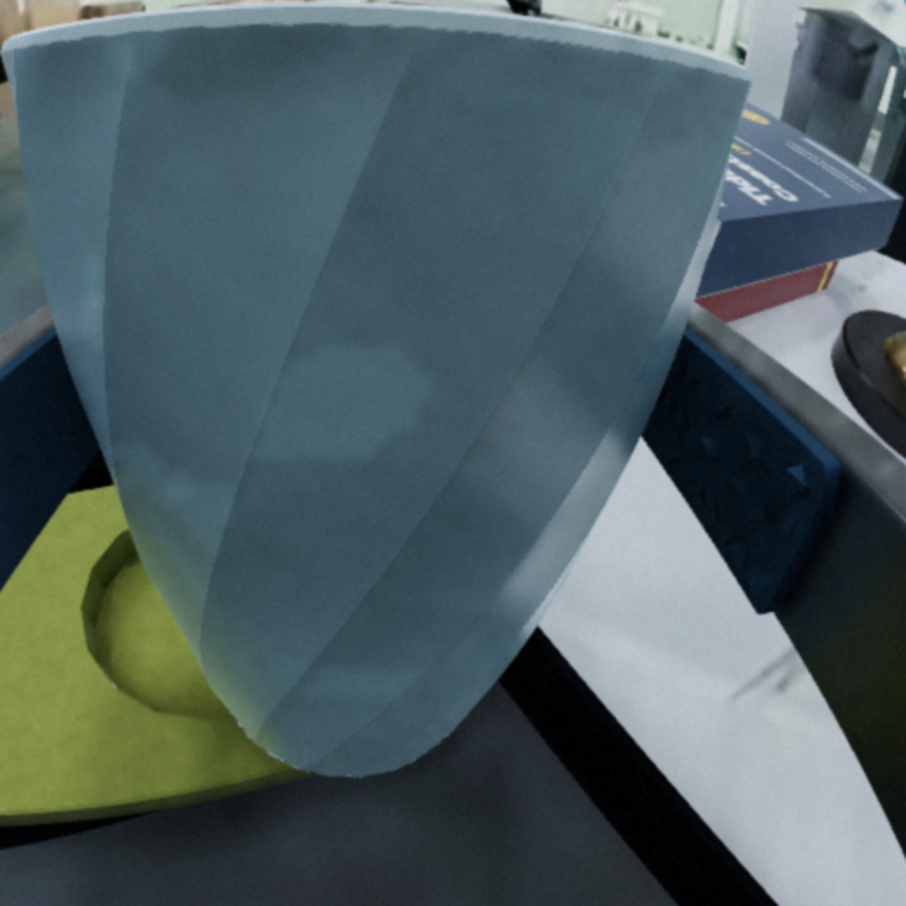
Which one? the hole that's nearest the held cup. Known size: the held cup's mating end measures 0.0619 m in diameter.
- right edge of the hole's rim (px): [323, 580]
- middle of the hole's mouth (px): [200, 600]
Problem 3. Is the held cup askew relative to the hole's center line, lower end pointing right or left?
left
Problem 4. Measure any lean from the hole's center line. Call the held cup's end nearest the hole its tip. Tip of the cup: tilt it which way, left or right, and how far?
3° to the right
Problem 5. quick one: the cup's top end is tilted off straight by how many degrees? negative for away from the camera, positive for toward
-9°
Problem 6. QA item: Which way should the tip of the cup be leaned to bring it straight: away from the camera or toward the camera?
The tip should be leaned 9° away from the camera.
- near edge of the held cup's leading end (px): [383, 774]
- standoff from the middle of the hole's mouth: 0.51 cm
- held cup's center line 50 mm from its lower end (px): [355, 516]
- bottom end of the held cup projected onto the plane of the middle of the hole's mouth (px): [346, 670]
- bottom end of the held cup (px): [347, 662]
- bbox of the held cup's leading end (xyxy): [218, 568, 473, 778]
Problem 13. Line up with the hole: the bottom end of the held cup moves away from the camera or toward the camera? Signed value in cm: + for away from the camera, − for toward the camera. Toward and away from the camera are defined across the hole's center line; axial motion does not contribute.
2.60
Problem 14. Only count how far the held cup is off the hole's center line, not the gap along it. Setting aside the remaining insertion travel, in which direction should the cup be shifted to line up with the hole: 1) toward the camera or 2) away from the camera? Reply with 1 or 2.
2
